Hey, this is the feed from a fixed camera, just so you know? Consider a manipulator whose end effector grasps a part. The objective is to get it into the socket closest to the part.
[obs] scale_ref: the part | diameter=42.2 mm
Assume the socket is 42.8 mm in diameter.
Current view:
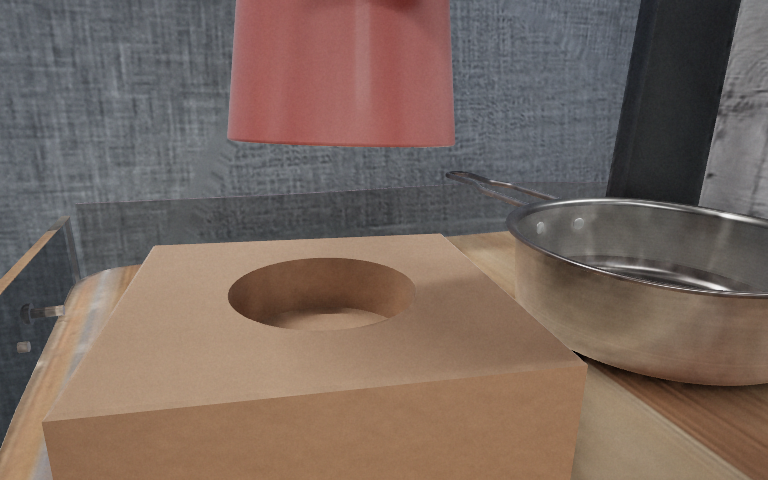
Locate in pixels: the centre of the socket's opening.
x=323, y=288

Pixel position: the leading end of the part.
x=343, y=142

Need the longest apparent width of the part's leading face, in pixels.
227

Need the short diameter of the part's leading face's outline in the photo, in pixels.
8

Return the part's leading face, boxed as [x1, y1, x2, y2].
[227, 138, 454, 147]

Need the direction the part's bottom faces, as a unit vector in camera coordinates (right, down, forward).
[-0.03, 0.98, 0.21]

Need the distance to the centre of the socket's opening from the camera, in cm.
12.3 cm

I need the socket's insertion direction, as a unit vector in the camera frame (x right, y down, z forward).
[-0.02, 0.96, 0.30]

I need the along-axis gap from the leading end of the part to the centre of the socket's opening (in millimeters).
35.0

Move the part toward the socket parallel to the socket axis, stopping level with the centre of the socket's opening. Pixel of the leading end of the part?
x=343, y=311

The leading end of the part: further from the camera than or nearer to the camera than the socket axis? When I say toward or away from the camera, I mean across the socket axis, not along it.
nearer

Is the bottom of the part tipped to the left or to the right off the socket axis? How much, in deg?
1° left

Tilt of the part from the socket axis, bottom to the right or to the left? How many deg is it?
1° left

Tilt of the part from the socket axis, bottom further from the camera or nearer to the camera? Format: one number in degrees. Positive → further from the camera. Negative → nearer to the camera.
-5

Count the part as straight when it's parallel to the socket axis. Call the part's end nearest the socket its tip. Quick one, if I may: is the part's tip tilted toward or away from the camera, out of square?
Toward
